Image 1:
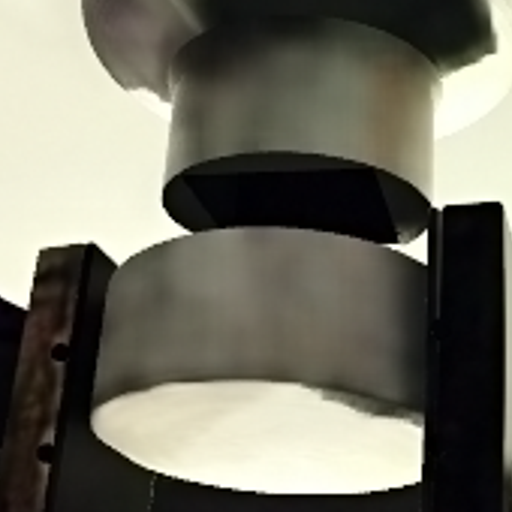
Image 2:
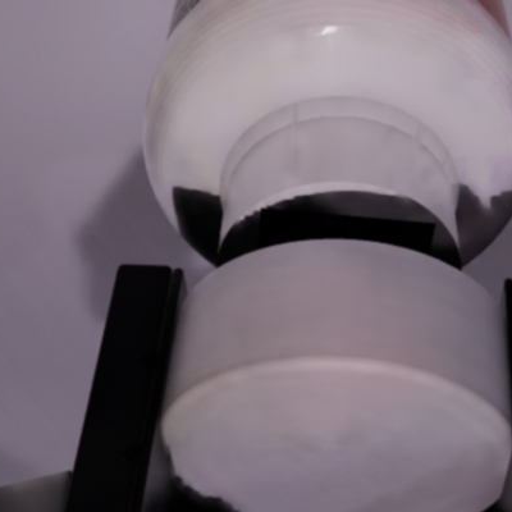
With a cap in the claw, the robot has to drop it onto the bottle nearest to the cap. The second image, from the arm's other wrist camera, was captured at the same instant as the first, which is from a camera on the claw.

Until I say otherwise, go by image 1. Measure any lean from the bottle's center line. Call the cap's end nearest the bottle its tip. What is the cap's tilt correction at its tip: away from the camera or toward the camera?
The tip needs 6° toward the camera.
